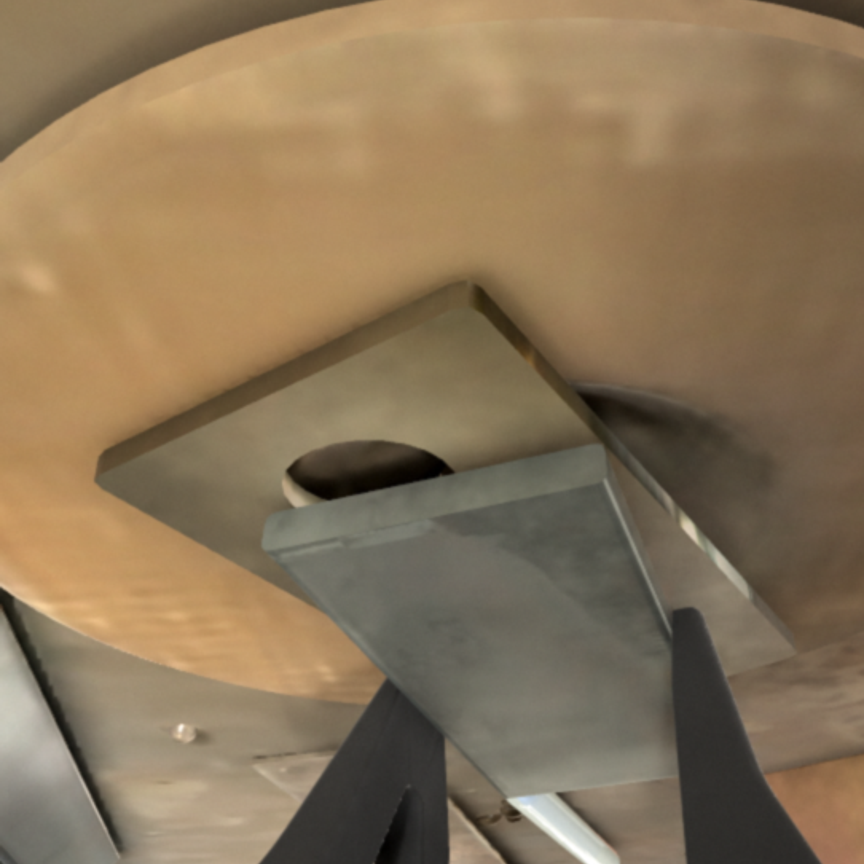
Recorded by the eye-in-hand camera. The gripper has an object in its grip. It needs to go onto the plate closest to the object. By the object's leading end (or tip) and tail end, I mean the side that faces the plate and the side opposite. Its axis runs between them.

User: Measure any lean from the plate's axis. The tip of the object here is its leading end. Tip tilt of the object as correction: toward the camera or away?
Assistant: As correction, the tip should be tilted 6° toward the camera.
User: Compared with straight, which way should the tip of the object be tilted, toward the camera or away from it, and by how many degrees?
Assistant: Toward the camera, 6°
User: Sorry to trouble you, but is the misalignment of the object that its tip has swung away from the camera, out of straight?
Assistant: Yes
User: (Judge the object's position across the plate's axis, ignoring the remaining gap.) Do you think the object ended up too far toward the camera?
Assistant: No
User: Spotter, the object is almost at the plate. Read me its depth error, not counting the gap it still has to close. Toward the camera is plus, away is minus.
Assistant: -3.4 mm
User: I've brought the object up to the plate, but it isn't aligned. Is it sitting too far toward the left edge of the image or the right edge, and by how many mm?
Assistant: The right edge, 2.2 mm
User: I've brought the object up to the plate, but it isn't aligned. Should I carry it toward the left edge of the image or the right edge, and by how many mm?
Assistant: The left edge, 2.2 mm
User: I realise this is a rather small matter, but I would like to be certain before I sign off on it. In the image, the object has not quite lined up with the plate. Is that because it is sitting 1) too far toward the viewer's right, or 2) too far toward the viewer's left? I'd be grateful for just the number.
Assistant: 1
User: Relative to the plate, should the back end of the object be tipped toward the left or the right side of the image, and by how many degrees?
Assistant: Toward the right side, 2 degrees
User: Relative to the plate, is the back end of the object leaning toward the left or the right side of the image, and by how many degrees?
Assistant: Toward the left side, 2 degrees
